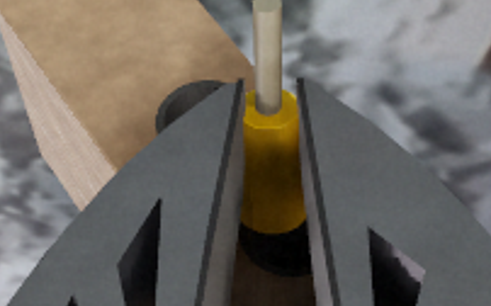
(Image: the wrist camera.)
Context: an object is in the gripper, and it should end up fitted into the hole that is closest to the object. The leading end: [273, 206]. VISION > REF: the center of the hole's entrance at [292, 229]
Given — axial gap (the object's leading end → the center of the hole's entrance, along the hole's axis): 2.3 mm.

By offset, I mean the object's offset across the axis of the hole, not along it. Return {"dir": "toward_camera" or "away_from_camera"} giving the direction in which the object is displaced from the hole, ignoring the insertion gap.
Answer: {"dir": "away_from_camera"}

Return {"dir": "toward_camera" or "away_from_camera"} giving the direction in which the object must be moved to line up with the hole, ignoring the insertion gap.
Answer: {"dir": "toward_camera"}
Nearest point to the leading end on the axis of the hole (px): [291, 218]
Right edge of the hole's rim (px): [337, 227]
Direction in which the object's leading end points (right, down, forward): [0.11, 0.66, 0.74]

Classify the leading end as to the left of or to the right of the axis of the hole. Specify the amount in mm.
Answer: 2 mm left

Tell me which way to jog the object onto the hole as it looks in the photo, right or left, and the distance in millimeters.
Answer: Right, 2 millimeters
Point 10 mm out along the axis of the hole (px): [290, 177]
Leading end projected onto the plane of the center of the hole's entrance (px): [273, 217]

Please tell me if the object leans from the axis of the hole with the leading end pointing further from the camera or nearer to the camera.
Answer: Nearer
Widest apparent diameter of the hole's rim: 90 px
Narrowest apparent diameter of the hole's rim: 76 px
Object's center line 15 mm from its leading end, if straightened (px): [267, 122]
